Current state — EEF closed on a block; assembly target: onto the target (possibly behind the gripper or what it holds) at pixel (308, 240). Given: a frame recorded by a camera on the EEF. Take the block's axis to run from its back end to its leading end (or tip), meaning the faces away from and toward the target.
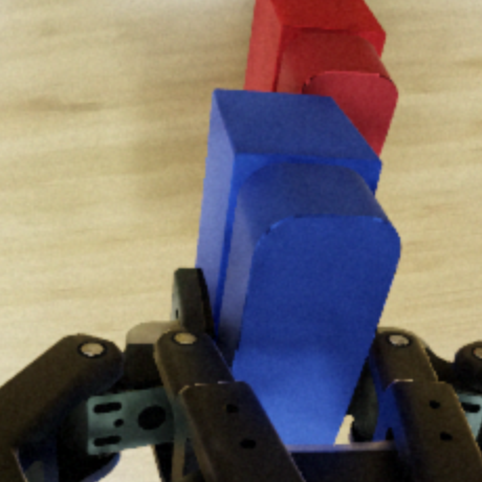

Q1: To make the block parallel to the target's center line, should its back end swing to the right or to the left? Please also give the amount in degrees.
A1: 4° left
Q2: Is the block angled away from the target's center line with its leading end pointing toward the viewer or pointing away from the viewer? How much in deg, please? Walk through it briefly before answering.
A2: If it were straight, the block would be seen about 53° from end-on
It's seen about 39° from end-on
Its back end leans 53 - 39 = 14° toward the viewer, so its leading end points away from the viewer
Answer: 14° away
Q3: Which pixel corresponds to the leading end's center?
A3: [243, 295]
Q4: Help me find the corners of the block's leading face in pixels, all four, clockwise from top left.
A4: [212, 88], [333, 96], [259, 431], [174, 432]
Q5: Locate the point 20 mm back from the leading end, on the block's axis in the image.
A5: [253, 339]
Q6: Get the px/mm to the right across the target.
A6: 3.1
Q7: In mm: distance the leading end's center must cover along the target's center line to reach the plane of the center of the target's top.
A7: 16.9 mm
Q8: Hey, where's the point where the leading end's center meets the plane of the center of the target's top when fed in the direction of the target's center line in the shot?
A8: [237, 252]
